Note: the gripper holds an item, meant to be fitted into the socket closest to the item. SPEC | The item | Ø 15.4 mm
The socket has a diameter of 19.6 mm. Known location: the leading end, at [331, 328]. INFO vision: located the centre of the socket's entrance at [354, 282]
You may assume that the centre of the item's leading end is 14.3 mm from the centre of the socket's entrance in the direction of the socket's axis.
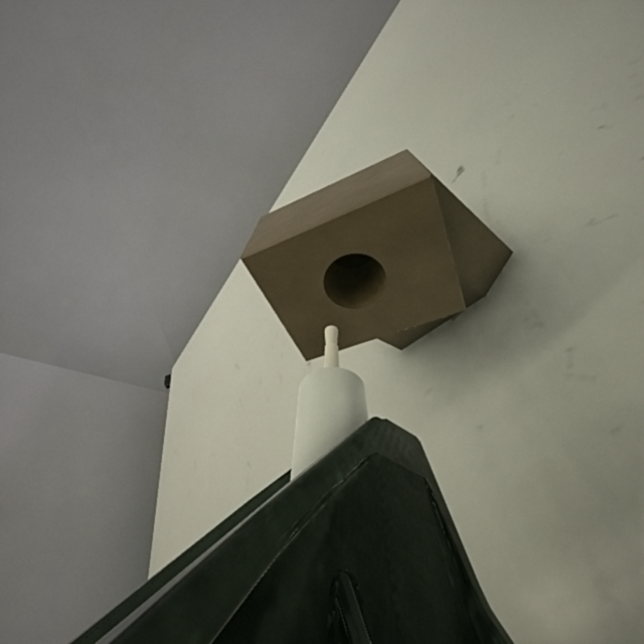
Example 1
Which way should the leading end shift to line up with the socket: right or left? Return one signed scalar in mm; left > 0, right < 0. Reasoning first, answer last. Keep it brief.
Leading end at [331, 328], socket at [354, 282]
Gap along the axis ≈ 14.3 mm
Pushed straight in, it lands at [331, 302]
Its miss has a component of 23.7 px left
Scale that way ≈ 3.15 px/mm
Offset = 23.7 / 3.15 = 7.5 mm
=> -7.5
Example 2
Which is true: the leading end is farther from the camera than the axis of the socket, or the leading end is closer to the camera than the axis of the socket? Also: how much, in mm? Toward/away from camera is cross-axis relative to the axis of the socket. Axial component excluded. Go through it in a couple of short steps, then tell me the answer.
Leading end at [331, 328], socket at [354, 282]
Gap along the axis ≈ 14.3 mm
Pushed straight in, it lands at [331, 302]
Its miss has a component of 18.9 px farther from the camera
Scale that way ≈ 2.71 px/mm
Offset = 18.9 / 2.71 = 7.0 mm
=> farther, 7.0 mm
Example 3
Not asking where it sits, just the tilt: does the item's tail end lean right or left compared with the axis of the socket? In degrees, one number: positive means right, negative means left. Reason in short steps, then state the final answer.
Leading end at [331, 328]
30 mm back along its center line: [332, 409]
If it were straight, that would be at [330, 409]
The difference has a component of 2.4 px right
At about 4.53 px/mm, that's 2.4 / 4.53 = 0.5 mm
Its tail end leans asin(0.5 / 30) = 1° that way, so its leading end points left
=> 1
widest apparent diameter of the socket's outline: 63 px
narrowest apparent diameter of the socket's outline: 55 px
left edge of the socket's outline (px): [323, 283]
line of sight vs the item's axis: 36°
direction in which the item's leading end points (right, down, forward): [0.01, -0.57, 0.82]
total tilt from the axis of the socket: 1°
